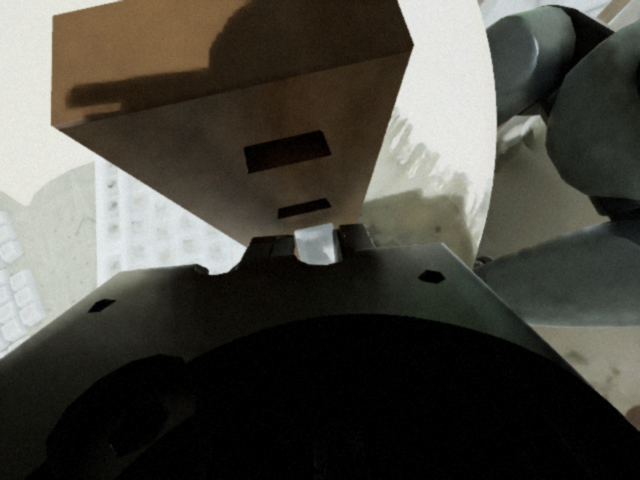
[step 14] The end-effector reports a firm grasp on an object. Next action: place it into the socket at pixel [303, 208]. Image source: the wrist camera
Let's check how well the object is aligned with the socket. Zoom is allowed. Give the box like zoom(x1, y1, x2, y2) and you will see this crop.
zoom(240, 170, 360, 290)
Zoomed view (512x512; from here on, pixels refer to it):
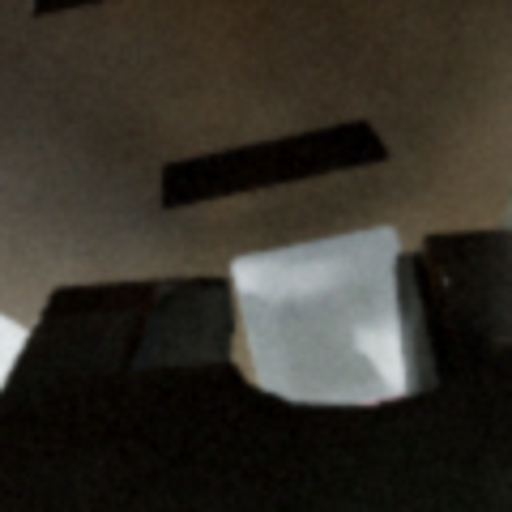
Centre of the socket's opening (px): [271, 164]
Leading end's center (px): [312, 247]
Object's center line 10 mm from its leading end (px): [334, 348]
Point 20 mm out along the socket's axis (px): [323, 400]
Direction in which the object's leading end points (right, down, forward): [-0.21, -0.95, -0.21]
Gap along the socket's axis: 4 mm
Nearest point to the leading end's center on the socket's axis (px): [280, 207]
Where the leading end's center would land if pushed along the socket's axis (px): [303, 208]
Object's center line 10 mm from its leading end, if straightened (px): [335, 350]

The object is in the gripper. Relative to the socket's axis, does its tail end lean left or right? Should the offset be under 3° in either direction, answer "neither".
neither

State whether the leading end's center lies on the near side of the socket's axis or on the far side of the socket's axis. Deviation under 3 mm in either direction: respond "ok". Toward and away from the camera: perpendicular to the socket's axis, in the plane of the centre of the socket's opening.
Far side

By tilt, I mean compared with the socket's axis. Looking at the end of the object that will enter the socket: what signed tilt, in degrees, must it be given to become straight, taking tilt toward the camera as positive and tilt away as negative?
-26°

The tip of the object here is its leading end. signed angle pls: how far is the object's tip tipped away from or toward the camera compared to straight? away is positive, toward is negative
-26°
